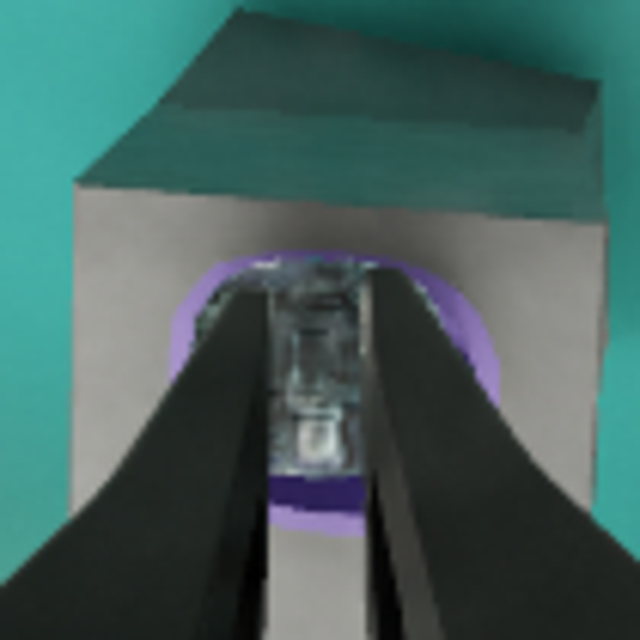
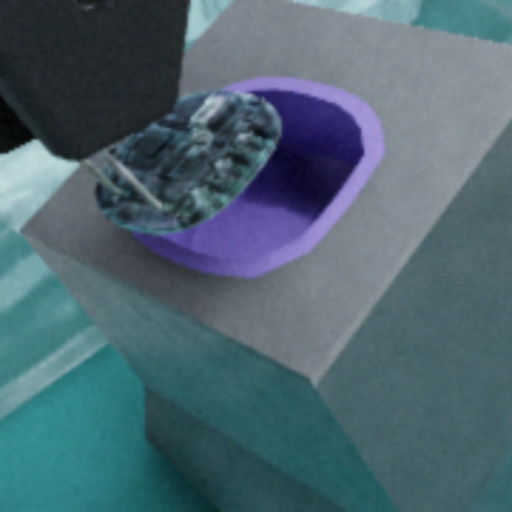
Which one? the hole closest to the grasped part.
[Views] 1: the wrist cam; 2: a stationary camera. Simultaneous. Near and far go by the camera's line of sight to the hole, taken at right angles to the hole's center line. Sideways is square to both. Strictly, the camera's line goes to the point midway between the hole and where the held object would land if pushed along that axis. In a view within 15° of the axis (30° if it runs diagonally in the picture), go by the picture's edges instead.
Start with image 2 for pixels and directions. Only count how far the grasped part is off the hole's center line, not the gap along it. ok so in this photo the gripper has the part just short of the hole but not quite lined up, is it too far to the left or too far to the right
too far to the left
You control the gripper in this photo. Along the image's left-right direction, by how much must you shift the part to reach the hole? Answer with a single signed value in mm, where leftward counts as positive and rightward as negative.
-6 mm
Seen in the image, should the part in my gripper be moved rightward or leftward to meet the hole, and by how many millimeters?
Rightward, 6 mm
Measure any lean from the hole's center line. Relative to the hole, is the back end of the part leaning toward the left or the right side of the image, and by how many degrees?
Toward the left side, 2 degrees
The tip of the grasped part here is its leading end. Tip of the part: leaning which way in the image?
Right
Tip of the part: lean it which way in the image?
Left
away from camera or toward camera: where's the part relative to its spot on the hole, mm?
toward camera, 3 mm
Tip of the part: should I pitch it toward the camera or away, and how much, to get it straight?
Away, 6°
